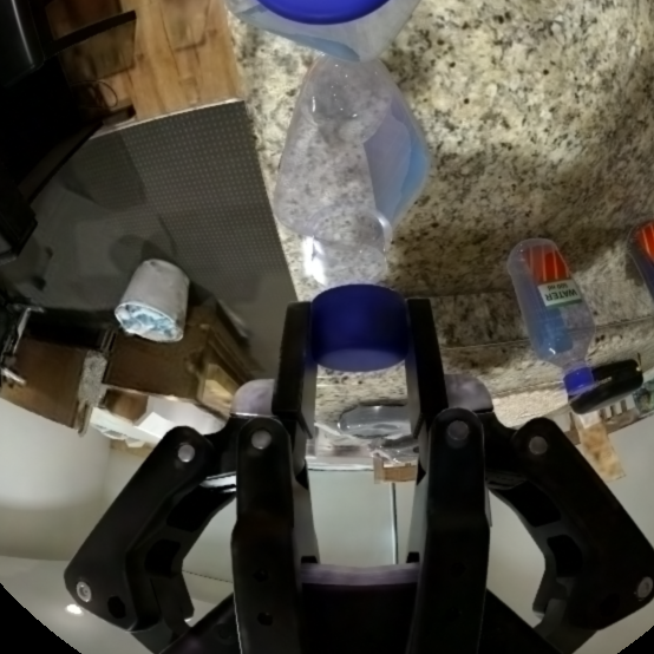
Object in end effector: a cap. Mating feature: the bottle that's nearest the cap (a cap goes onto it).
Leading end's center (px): [358, 307]
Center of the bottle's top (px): [349, 268]
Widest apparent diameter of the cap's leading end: 95 px
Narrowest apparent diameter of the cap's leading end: 43 px
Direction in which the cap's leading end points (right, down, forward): [-0.01, -0.83, 0.56]
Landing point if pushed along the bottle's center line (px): [357, 276]
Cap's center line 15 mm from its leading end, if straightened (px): [360, 349]
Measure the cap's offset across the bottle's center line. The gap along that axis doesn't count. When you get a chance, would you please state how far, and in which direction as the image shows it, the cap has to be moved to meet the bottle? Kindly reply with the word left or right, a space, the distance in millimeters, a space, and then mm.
left 2.7 mm
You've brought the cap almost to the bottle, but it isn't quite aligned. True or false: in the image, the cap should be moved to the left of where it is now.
True
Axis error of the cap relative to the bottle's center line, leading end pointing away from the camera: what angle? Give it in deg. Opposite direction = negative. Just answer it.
-7
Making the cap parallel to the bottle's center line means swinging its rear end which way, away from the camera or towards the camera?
Towards
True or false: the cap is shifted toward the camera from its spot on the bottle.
False
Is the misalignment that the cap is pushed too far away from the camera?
Yes
